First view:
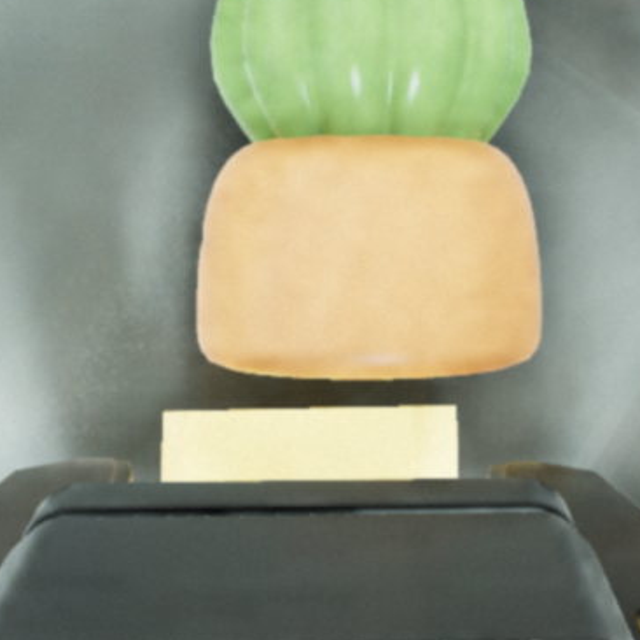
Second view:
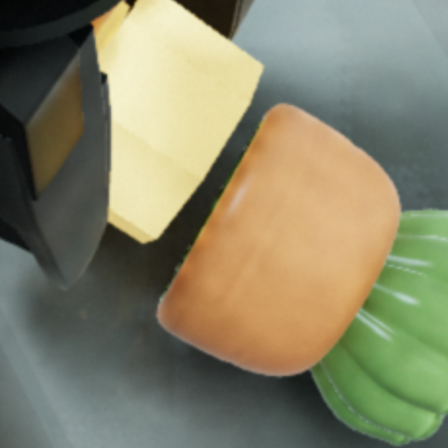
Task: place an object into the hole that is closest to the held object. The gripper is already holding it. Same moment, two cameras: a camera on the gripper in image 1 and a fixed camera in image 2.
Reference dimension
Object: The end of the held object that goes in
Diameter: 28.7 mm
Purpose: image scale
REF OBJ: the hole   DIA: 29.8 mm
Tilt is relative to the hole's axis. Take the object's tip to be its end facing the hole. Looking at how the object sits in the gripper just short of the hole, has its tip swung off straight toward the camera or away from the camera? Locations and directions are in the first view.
Its tip has swung 8° away from the camera.
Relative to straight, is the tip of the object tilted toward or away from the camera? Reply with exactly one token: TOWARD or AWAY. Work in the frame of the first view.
AWAY
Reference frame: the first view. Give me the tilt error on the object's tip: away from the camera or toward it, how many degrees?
Away from the camera, 8°
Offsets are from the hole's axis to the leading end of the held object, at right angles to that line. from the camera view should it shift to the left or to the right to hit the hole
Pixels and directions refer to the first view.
to the right
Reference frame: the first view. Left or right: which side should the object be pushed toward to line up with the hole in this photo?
right
